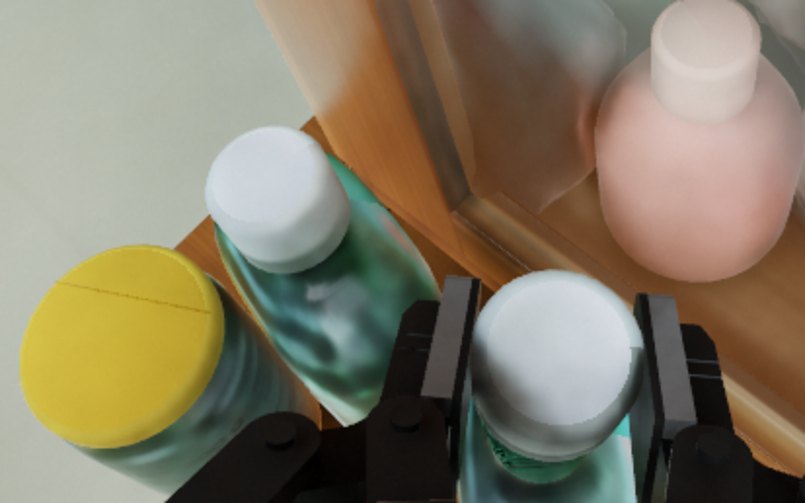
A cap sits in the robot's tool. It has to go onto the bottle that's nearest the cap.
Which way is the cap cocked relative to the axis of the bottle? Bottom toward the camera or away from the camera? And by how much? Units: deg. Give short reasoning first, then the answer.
Bottom at [550, 378]
20 mm back along its center line: [557, 355]
If it were straight, that would be at [540, 344]
The difference has a component of 15.7 px toward the camera
At about 5.47 px/mm, that's 15.7 / 5.47 = 2.9 mm
Its back end leans asin(2.9 / 20) = 8° that way, so its bottom points away from the camera
Final answer: Away, 8°

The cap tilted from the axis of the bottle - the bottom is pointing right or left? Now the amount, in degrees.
Left, 6°

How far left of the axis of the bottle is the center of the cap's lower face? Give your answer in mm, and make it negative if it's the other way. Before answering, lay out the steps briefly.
Bottom at [550, 378], bottle at [531, 403]
Gap along the axis ≈ 14.3 mm
Pushed straight on, it lands at [555, 399]
Its miss has a component of 24.5 px right
Scale that way ≈ 4.84 px/mm
Offset = 24.5 / 4.84 = 5.1 mm
Final answer: -5.1

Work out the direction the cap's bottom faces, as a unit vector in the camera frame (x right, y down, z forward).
[0.00, 0.42, 0.91]

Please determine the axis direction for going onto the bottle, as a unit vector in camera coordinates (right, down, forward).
[0.14, 0.51, 0.85]
